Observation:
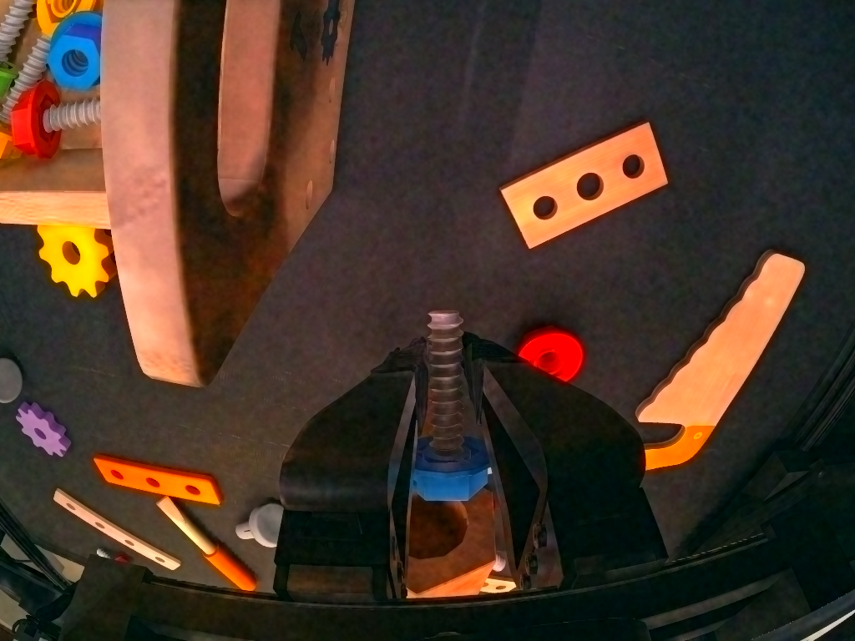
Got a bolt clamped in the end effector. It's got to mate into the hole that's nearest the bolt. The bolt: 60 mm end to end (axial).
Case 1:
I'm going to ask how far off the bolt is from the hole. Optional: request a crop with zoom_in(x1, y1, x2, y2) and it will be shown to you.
zoom_in(290, 281, 650, 641)
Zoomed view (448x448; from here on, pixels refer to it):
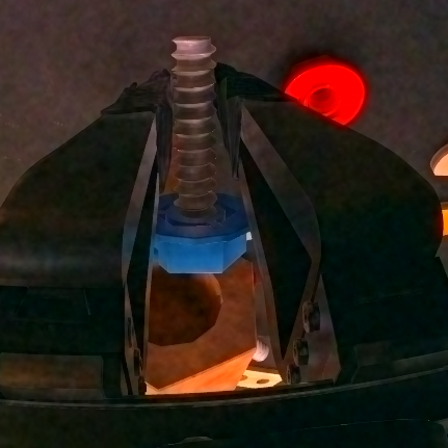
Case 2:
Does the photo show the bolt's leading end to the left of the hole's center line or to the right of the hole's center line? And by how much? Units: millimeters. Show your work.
Leading end at x=195, y=254, hole at x=164, y=295
Gap along the axis ≈ 21.0 mm
Pushed straight in, it lands at x=185, y=293
Its miss has a component of 19.6 px to the right
Scale that way ≈ 3.29 px/mm
Offset = 19.6 / 3.29 = 6.0 mm
=> 6.0 mm right
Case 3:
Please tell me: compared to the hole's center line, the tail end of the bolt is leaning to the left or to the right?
left
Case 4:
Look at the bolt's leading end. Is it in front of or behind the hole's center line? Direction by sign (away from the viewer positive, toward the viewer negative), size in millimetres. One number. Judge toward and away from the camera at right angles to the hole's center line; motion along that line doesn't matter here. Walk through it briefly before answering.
Leading end at x=195, y=254, hole at x=164, y=295
Gap along the axis ≈ 21.0 mm
Pushed straight in, it lands at x=185, y=293
Its miss has a component of 6.5 px away from the viewer
Scale that way ≈ 2.69 px/mm
Offset = 6.5 / 2.69 = 2.4 mm
=> +2.4
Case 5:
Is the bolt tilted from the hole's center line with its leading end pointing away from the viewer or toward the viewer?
toward
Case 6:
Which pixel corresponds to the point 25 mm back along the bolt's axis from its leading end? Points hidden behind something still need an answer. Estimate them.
x=195, y=170
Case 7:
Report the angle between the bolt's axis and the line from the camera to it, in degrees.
64
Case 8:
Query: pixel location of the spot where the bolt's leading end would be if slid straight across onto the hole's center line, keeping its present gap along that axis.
x=173, y=256
